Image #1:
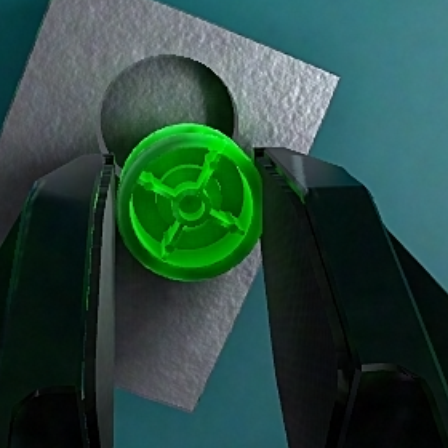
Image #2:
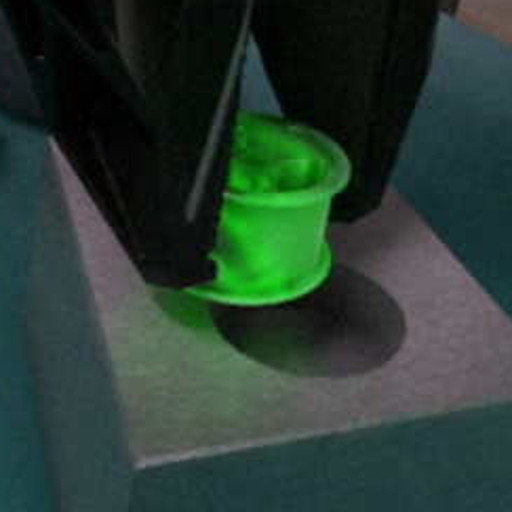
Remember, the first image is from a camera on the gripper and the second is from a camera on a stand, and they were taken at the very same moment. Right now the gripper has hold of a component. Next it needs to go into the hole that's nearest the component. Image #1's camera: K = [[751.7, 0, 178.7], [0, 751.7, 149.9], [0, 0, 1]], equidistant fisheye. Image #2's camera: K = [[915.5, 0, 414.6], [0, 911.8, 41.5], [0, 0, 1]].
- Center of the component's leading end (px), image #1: (187, 191)
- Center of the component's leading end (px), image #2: (239, 249)
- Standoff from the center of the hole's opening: 3.4 mm
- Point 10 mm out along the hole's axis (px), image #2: (327, 231)

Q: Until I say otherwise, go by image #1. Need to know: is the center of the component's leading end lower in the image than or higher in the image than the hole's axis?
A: Lower
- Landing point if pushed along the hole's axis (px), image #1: (186, 186)
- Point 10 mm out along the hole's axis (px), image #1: (167, 135)
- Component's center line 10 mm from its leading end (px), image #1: (190, 205)
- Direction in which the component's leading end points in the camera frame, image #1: [-0.04, -0.14, 0.99]
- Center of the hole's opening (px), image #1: (167, 126)
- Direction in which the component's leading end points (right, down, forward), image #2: [-0.22, 0.92, 0.32]
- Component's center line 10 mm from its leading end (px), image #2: (254, 171)

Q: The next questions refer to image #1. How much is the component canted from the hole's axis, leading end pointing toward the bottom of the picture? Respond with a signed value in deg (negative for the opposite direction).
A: 1
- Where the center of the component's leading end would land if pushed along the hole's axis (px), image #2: (234, 275)
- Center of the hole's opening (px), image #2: (309, 310)

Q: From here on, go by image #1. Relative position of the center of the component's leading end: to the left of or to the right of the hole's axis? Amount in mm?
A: Right, 2.9 mm

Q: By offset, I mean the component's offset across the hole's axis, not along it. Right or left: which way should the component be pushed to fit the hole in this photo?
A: It should be pushed to the left.
